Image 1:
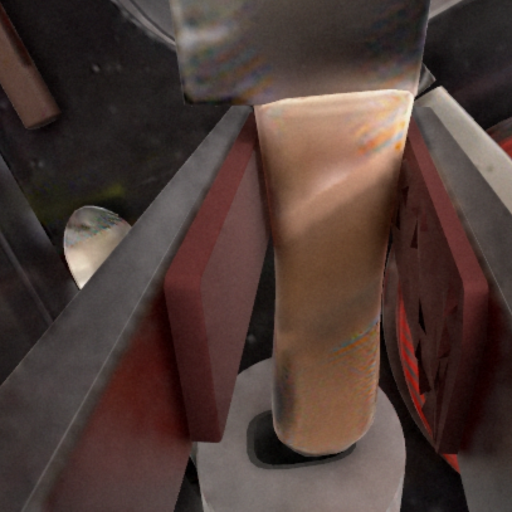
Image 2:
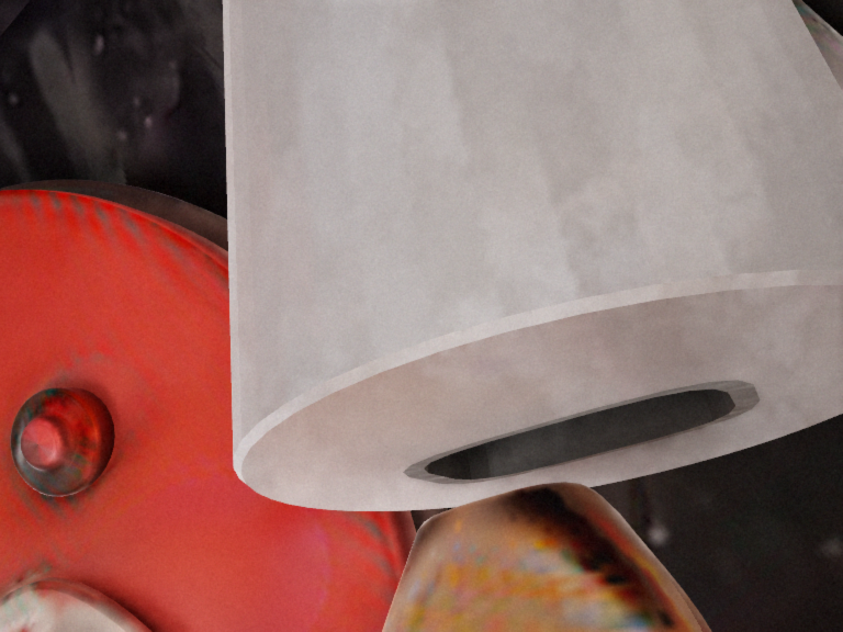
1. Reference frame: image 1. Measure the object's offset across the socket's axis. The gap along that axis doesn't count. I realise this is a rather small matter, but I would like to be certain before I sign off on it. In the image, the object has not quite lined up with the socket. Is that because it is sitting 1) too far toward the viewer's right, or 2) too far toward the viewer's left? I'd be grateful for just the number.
1

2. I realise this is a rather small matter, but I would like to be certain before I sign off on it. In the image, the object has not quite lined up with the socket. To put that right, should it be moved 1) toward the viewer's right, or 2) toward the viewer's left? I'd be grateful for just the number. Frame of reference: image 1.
2

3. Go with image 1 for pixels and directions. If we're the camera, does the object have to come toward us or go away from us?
away from us

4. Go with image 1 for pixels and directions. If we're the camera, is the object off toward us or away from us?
toward us

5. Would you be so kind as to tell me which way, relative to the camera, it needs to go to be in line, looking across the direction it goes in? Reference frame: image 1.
Away from the camera

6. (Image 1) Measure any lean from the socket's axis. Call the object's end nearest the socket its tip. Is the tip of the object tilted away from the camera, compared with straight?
Yes
